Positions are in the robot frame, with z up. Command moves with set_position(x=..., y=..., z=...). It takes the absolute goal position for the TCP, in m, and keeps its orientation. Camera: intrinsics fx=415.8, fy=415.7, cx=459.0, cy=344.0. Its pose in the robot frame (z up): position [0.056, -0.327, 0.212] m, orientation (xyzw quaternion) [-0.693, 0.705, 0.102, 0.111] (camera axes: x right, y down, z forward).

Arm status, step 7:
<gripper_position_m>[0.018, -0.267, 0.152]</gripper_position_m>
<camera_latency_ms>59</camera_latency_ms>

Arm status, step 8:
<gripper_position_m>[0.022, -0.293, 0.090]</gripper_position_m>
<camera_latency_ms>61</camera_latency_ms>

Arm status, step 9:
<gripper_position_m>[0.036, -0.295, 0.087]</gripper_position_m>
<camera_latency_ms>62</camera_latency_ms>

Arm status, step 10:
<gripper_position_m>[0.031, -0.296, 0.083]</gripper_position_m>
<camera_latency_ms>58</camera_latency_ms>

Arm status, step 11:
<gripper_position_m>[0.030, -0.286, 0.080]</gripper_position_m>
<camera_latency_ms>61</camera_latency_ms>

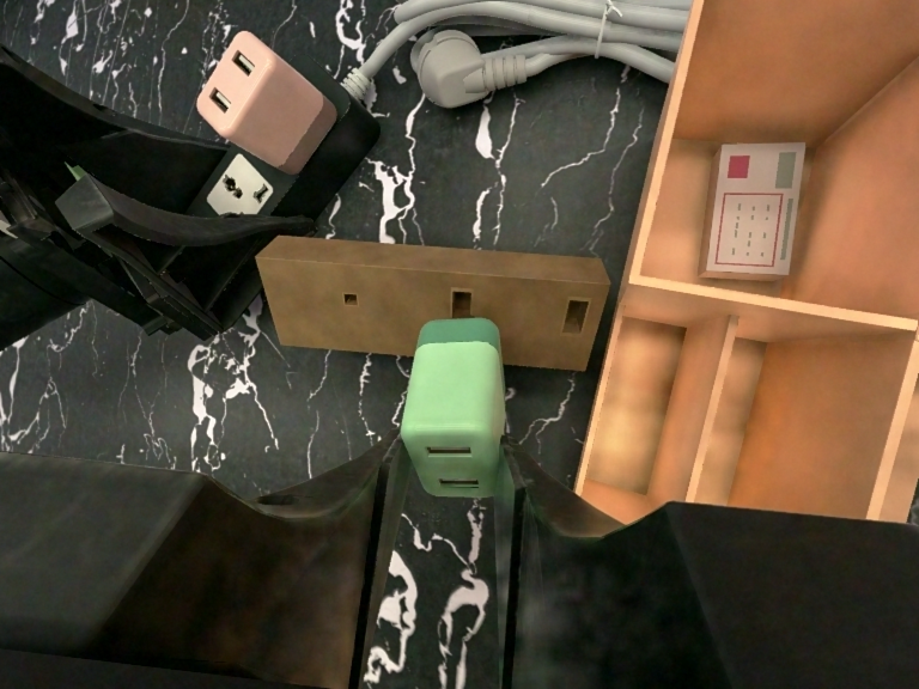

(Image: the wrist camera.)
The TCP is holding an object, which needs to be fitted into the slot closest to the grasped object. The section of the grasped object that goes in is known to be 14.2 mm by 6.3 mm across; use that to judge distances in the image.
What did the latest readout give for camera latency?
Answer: 61 ms
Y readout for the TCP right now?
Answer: -0.286
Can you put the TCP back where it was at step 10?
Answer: set_position(x=0.031, y=-0.296, z=0.083)
